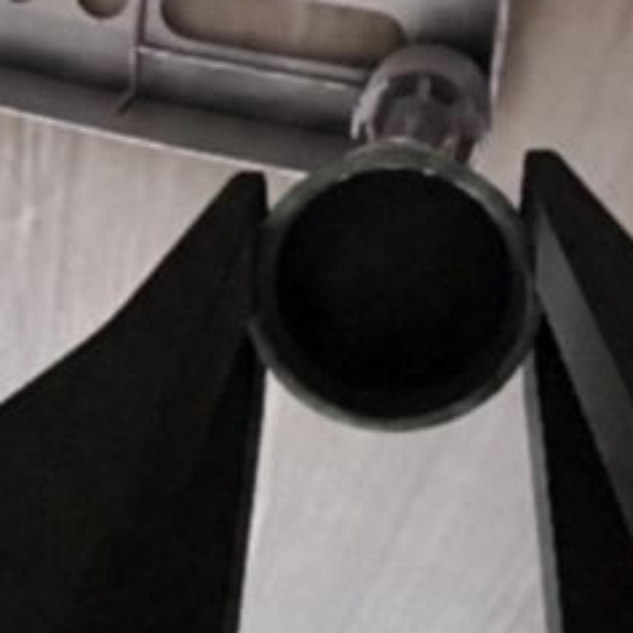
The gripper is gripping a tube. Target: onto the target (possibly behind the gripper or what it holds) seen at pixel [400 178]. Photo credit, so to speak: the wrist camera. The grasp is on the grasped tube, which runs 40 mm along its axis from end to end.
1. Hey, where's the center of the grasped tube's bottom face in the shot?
(394, 226)
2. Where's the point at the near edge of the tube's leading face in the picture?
(424, 144)
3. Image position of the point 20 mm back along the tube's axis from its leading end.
(394, 255)
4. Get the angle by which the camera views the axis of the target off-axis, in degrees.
22.7
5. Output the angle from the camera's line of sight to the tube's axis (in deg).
9.6
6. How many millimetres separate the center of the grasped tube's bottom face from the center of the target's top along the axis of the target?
34.5 mm
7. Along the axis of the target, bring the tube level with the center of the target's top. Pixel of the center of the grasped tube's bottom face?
(426, 139)
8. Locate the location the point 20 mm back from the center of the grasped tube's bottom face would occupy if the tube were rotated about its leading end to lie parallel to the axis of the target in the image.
(368, 296)
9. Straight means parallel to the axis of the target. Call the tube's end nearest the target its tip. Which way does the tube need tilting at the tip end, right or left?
Right
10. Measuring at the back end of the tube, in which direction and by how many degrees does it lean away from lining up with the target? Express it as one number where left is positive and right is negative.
-2.8°
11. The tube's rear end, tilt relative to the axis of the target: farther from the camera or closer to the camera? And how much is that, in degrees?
16.1° closer
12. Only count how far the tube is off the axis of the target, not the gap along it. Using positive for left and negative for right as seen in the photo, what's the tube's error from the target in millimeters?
-1.6 mm
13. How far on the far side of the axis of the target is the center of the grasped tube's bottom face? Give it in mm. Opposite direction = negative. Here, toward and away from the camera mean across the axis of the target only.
-7.9
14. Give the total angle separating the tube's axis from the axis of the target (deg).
16.3
